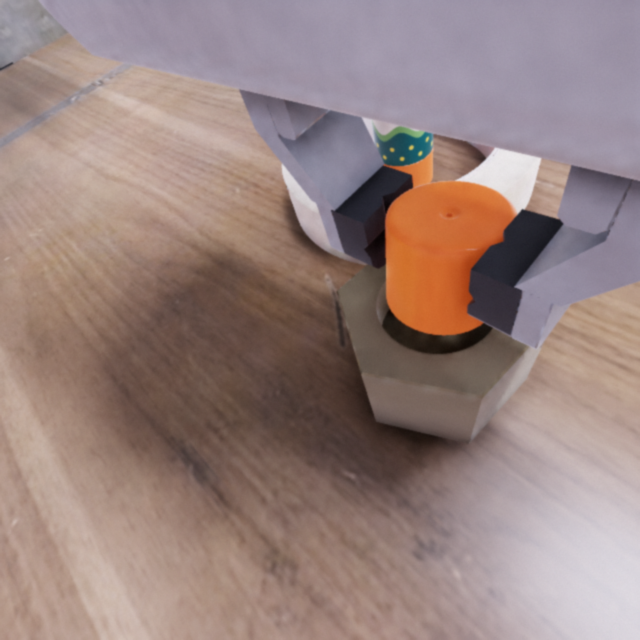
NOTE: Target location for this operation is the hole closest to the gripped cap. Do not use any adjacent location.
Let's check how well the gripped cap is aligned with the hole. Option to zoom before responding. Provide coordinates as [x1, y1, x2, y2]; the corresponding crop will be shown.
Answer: [310, 190, 590, 470]
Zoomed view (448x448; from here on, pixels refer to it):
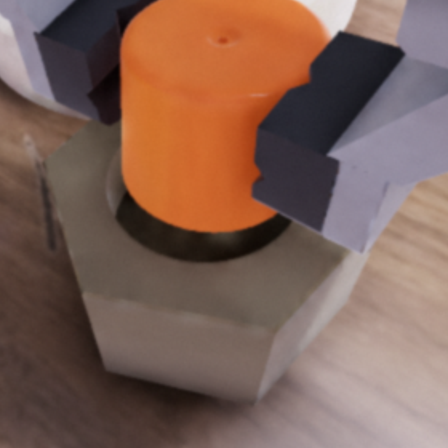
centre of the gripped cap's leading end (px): [207, 167]
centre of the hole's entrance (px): [200, 179]
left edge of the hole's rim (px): [106, 177]
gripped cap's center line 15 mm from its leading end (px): [216, 92]
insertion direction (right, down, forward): [0.22, 0.55, 0.80]
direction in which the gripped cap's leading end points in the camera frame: [0.14, 0.66, 0.74]
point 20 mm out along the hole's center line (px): [203, 99]
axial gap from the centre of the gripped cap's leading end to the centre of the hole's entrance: 7.7 mm
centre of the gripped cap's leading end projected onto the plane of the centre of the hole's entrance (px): [205, 195]
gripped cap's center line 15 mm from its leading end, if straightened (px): [209, 102]
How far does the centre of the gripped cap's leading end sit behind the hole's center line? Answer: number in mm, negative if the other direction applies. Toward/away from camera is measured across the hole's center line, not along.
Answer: -3.2
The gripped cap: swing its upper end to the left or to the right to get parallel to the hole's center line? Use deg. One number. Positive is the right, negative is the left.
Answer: -3
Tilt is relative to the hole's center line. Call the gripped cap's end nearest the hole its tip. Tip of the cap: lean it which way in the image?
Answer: Right
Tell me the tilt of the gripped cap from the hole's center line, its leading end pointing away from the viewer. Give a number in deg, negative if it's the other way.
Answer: -8
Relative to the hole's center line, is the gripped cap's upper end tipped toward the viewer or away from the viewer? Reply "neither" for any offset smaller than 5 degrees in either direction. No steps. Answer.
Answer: away
